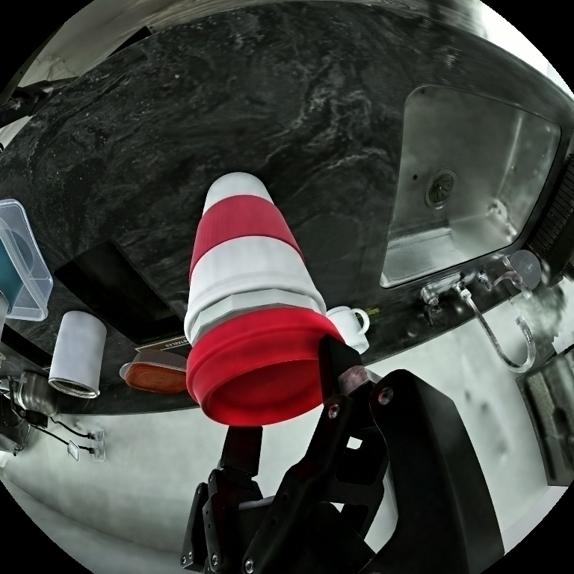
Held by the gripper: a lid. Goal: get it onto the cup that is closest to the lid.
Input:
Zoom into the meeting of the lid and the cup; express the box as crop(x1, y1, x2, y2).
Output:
crop(110, 220, 390, 500)
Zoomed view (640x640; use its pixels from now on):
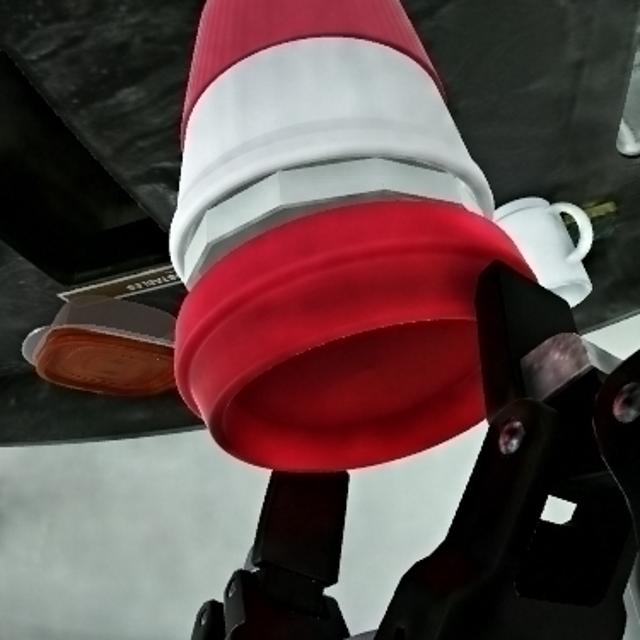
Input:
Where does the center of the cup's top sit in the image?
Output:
(342, 282)
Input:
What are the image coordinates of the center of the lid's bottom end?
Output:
(357, 332)
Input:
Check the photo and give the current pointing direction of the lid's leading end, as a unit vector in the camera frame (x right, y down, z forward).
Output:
[-0.28, -0.60, 0.74]
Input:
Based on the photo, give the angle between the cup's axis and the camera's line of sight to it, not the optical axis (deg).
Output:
64°
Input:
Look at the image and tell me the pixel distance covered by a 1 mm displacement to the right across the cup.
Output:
3.8
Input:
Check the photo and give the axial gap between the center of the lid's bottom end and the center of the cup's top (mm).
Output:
15 mm
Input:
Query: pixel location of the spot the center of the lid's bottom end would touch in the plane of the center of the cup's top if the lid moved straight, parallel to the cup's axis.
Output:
(347, 281)
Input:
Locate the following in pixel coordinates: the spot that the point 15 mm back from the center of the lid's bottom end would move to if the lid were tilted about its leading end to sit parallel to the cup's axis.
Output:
(369, 387)
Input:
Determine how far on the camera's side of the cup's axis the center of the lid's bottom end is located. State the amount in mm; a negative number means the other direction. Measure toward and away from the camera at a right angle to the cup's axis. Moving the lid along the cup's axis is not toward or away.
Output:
0
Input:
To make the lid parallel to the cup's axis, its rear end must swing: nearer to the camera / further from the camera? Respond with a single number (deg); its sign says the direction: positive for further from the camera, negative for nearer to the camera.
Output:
12
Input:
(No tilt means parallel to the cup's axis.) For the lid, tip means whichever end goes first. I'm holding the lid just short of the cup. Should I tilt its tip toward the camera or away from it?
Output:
Toward the camera.
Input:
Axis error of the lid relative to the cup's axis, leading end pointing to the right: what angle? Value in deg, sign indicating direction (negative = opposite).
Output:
-4
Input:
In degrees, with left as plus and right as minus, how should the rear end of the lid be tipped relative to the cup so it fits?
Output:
+4°
